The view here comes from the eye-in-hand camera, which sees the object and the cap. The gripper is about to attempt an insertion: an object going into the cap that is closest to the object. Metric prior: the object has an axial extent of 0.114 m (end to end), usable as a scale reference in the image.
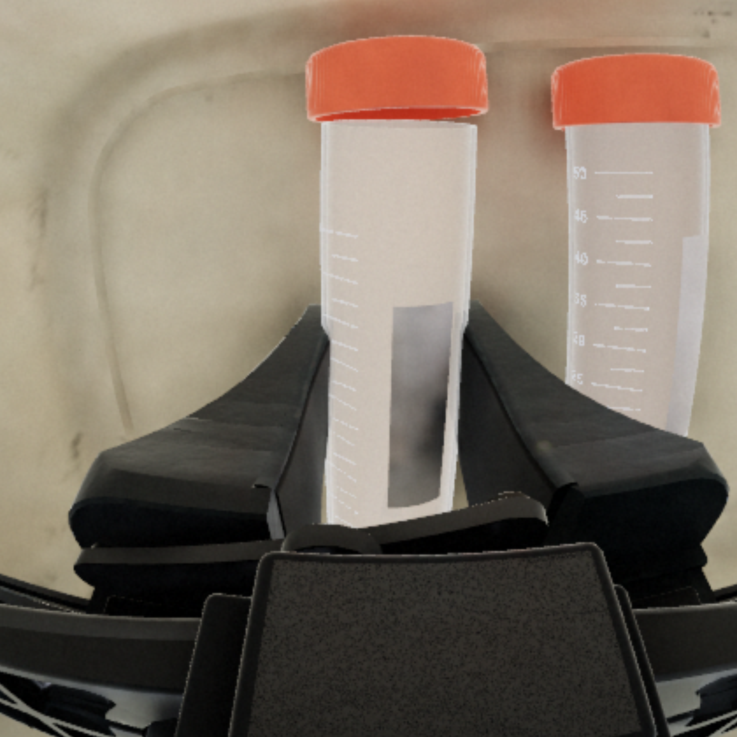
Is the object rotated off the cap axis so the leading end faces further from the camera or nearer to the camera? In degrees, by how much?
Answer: 0.5 degrees nearer

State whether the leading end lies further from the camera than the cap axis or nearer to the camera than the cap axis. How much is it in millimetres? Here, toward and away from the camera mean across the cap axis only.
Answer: Unclear from this view: somewhere between 10.0 mm nearer and 8.0 mm further. A closer look or another angle would help.

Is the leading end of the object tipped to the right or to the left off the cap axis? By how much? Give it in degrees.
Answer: 3.9 degrees right

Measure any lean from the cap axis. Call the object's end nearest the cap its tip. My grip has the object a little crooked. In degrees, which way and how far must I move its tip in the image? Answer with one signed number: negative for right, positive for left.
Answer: 3.9°
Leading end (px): [399, 124]
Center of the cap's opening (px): [398, 115]
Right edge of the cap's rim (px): [480, 112]
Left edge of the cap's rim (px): [315, 120]
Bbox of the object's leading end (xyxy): [322, 119, 476, 128]
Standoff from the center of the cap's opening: 1.8 mm
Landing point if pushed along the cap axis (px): [398, 115]
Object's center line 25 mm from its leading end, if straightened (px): [405, 252]
